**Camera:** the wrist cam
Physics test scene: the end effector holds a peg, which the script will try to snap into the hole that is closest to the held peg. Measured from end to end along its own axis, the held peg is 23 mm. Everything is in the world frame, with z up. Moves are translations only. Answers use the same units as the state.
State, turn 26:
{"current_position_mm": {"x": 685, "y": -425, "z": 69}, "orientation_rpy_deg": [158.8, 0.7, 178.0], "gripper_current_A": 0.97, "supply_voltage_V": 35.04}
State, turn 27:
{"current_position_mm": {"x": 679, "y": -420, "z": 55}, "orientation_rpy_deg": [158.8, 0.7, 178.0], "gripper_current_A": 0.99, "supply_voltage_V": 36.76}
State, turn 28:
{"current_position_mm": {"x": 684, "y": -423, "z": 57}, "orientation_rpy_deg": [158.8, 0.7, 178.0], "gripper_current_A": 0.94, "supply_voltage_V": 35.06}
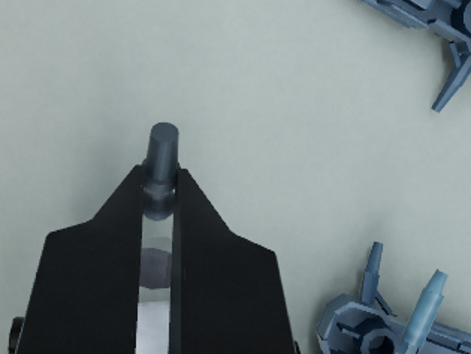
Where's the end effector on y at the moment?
-423 mm
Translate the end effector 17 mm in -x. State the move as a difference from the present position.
{"x": -17, "y": 0, "z": 0}
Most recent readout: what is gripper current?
0.94 A
